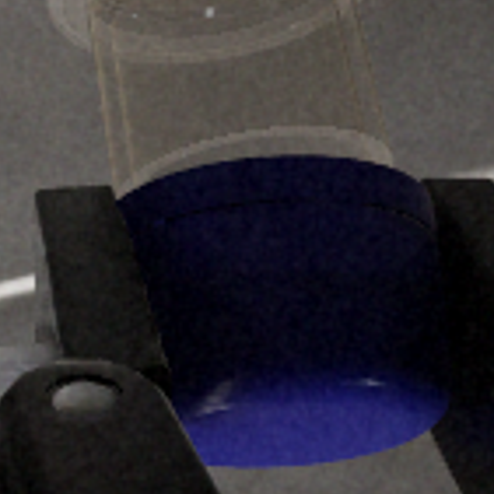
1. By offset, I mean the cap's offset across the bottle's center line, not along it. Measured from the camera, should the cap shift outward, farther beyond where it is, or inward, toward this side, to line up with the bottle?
Inward
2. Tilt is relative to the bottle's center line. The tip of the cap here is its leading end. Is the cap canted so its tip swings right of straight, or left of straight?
Right
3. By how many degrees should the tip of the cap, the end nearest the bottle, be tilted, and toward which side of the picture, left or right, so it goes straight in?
4° to the left
